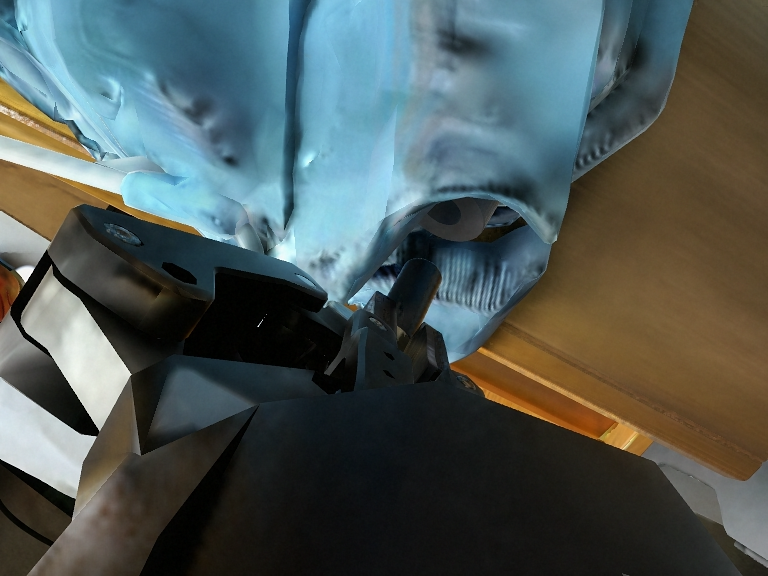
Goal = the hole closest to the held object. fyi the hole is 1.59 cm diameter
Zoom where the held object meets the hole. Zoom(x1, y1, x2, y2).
zoom(300, 140, 540, 380)
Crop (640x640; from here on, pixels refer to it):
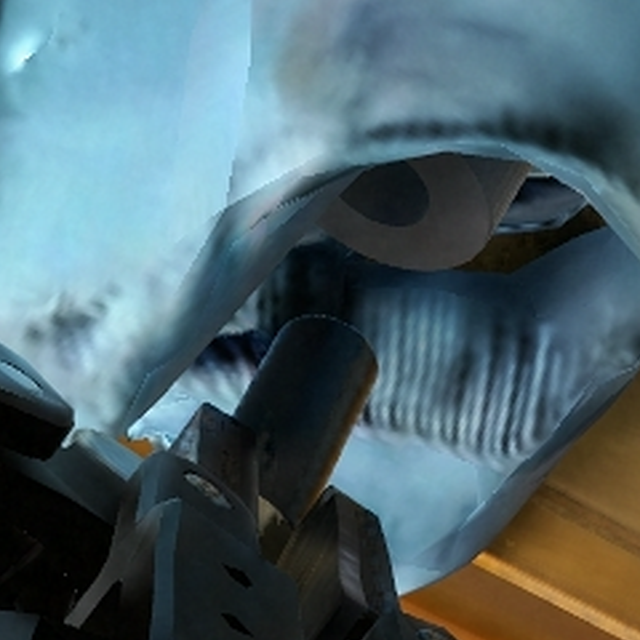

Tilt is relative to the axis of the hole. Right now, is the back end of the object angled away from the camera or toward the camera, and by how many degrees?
Toward the camera, 15.0 degrees

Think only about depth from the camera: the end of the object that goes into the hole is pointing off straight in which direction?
Away from the camera

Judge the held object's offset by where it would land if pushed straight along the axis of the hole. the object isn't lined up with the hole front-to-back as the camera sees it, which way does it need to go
back, away from the camera

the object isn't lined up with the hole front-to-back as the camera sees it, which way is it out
forward, toward the camera

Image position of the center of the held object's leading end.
(328, 354)

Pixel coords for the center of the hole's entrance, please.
(376, 184)

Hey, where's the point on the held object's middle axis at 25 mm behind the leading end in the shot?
(258, 488)

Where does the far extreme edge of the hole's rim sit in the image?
(359, 213)

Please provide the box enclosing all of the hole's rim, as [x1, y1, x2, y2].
[324, 140, 429, 226]

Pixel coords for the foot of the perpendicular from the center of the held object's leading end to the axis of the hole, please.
(278, 335)

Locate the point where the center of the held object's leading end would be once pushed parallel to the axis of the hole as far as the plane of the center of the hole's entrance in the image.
(425, 201)
